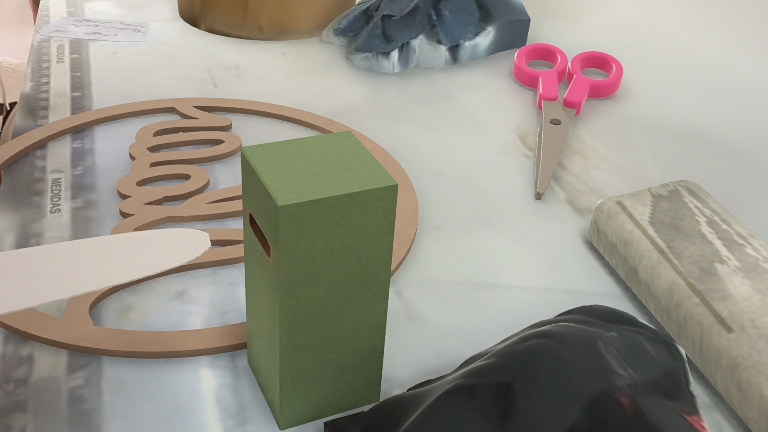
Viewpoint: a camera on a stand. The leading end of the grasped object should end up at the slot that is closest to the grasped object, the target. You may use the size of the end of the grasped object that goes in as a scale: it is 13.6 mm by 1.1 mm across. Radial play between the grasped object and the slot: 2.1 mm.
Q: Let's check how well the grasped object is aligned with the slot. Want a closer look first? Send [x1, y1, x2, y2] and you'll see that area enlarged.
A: [0, 50, 380, 430]
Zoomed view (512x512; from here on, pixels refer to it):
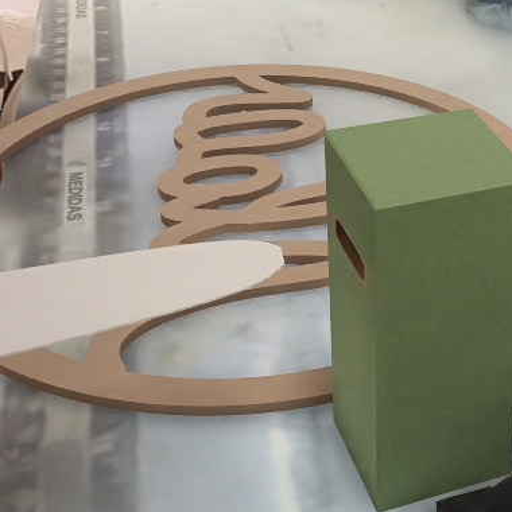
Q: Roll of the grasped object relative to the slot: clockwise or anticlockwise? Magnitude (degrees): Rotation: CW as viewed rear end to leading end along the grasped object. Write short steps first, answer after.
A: Across its leading end, its midline runs from [279, 243] to [286, 268]
Matched to the slot, that would run from [280, 245] to [285, 265]
So it's rolled about 13° clockwise
Answer: clockwise, 13°
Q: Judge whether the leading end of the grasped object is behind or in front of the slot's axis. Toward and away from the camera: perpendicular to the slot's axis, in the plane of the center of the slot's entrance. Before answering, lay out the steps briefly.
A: Leading end at [282, 255], slot at [349, 249]
Gap along the axis ≈ 15.1 mm
Pushed straight in, it lands at [362, 240]
Its miss has a component of 14.4 px toward the viewer
Scale that way ≈ 1.34 px/mm
Offset = 14.4 / 1.34 = 10.7 mm
Answer: in front
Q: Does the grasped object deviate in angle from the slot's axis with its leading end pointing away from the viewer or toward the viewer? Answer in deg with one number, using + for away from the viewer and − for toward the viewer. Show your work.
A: If it were straight, the grasped object would be seen about 79° from end-on
It's seen about 88° from end-on
Its rear end leans 88 - 79 = 9° away from the viewer, so its leading end points toward the viewer
Answer: -9
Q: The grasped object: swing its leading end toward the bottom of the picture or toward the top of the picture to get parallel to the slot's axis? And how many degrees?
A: down, 1°
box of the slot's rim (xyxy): [335, 218, 364, 280]
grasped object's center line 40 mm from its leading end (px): [50, 304]
